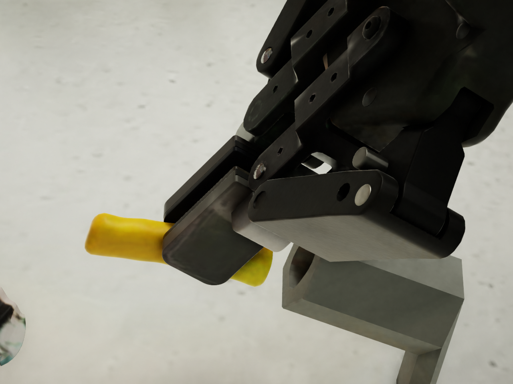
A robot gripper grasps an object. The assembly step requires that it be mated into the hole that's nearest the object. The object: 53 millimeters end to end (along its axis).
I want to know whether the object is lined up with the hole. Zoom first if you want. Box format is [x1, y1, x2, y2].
[20, 74, 330, 384]
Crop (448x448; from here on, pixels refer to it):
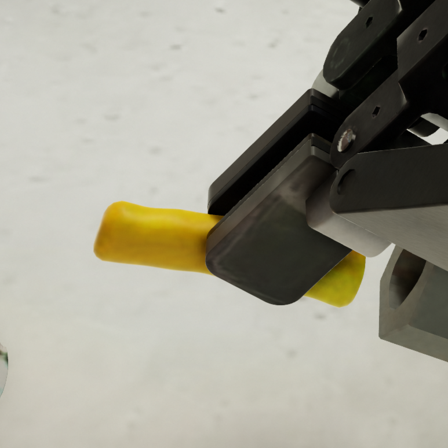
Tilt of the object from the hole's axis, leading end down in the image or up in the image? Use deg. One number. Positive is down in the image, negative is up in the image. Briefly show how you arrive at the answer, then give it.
Leading end at [361, 277]
50 mm back along its center line: [114, 230]
If it were straight, that would be at [128, 195]
The difference has a component of 37.9 px down in the image
At about 5.15 px/mm, that's 37.9 / 5.15 = 7.4 mm
Its back end leans asin(7.4 / 50) = 9° that way, so its leading end points up in the image
Final answer: -9
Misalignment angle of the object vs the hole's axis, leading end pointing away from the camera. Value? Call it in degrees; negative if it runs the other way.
-5
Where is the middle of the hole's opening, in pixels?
[409, 267]
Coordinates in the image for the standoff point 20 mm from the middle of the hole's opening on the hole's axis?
[318, 235]
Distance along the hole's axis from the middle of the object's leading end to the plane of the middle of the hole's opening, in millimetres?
9.2 mm
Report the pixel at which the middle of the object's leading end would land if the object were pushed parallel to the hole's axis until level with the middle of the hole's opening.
[403, 292]
